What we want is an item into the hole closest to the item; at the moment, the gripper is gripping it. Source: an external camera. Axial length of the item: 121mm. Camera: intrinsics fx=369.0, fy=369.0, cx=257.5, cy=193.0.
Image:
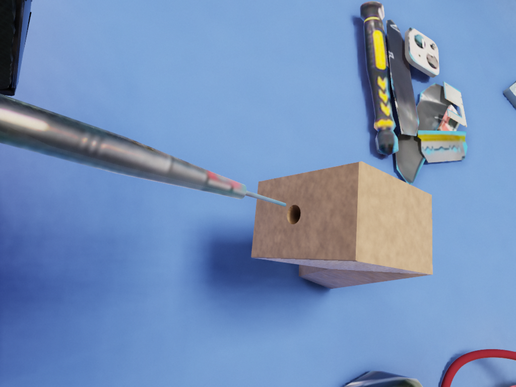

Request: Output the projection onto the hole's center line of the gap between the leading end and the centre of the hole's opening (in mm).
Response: 6.8
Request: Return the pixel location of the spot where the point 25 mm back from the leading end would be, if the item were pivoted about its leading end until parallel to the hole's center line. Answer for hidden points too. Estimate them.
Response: (226, 188)
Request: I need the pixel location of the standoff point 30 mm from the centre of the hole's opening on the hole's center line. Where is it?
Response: (226, 196)
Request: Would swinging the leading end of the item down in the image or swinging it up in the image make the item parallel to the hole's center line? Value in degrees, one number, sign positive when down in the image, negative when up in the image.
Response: -1
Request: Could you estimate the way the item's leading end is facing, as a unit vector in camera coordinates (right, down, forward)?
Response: [0.74, 0.23, 0.64]
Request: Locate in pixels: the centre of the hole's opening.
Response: (293, 214)
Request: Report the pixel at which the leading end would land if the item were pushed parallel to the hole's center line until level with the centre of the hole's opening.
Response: (298, 208)
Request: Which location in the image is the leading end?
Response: (285, 204)
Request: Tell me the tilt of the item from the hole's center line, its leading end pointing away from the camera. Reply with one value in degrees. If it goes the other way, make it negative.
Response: 0
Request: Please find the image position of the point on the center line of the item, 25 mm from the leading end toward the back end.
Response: (227, 187)
